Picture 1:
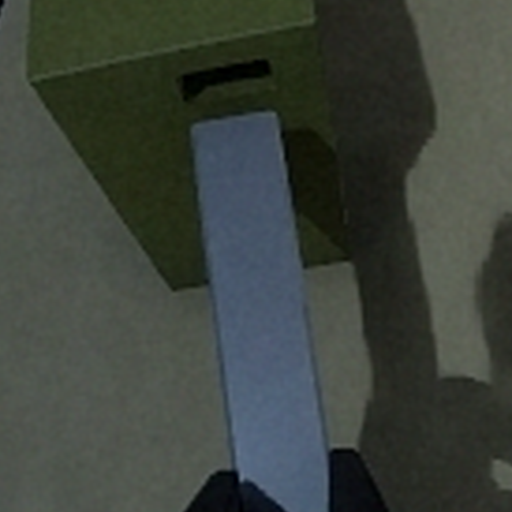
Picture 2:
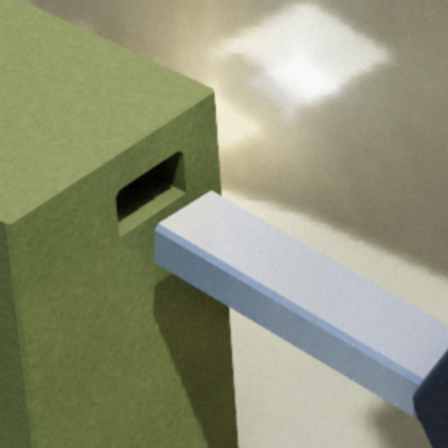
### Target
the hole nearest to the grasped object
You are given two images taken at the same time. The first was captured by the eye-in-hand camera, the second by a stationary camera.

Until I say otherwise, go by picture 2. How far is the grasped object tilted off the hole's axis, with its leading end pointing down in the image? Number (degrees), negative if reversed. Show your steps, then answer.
Leading end at (184, 224)
30 mm back along its center line: (359, 326)
If it were straight, that would be at (358, 312)
The difference has a component of 12.9 px down in the image
At about 7.95 px/mm, that's 12.9 / 7.95 = 1.6 mm
Its rear end leans asin(1.6 / 30) = 3° that way, so its leading end points up in the image
Answer: -3
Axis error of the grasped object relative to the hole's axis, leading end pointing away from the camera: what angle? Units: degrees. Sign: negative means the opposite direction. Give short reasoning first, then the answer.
If it were straight, the grasped object would be seen about 55° from end-on
It's seen about 58° from end-on
Its rear end leans 58 - 55 = 3° away from the camera, so its leading end points towards the camera
Answer: -3
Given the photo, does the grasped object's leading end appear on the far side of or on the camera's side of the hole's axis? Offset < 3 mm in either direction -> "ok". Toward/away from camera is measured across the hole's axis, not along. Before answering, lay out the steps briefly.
Picture 2: leading end at (184, 224), hole at (151, 192)
Picture 1: leading end at (235, 127), hole at (225, 82)
Let g be the gap along the axis, d the offset away from picture 2's camera, and s the offset downward in picture 2
s ≈ 1.8 mm
In picture 2 it looks 5.8 mm out along the axis: 0.81 g + 0.59 d = 5.8
In picture 1 it looks 0.5 mm across the axis (right is positive): 0.77 d - 0.63 s = 0.5
Solving: g = 5.6 mm, d = 2.1 mm
Answer: ok
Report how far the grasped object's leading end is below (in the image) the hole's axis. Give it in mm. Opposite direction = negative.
+1.8
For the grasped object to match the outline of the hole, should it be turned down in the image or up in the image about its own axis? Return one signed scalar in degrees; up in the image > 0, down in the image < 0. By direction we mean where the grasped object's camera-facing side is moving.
-3
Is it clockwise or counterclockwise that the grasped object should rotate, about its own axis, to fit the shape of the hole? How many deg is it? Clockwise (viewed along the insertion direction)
Counterclockwise, 3°
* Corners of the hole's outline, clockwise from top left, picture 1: (173, 76), (268, 57), (276, 88), (185, 105)
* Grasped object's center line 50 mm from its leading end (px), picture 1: (288, 505)
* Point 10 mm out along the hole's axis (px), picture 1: (233, 144)
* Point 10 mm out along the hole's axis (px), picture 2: (206, 220)
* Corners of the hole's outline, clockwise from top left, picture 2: (115, 192), (183, 148), (186, 193), (119, 237)
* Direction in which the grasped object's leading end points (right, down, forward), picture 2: [-0.71, -0.44, 0.55]
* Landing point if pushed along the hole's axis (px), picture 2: (153, 209)
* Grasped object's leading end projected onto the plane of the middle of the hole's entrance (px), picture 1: (231, 93)
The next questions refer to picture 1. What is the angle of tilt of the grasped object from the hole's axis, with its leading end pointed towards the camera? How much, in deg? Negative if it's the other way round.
+5
